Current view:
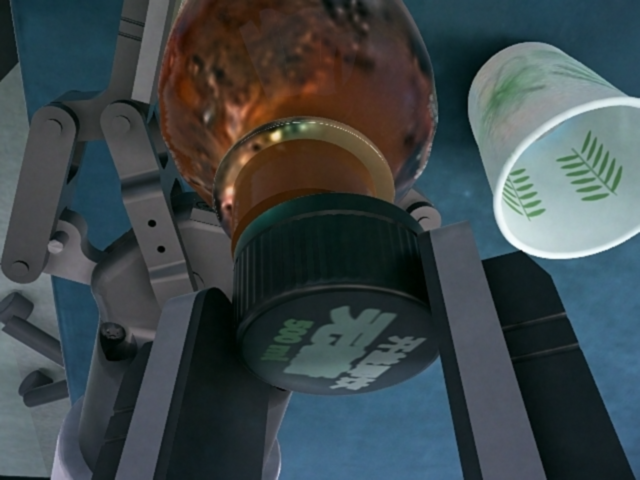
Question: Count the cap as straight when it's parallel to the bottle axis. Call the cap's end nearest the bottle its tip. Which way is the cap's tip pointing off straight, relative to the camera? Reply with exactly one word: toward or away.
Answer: toward

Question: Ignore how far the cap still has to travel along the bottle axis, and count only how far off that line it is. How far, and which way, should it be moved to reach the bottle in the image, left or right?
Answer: 4 mm left

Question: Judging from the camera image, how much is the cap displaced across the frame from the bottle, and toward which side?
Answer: 4 mm toward the right
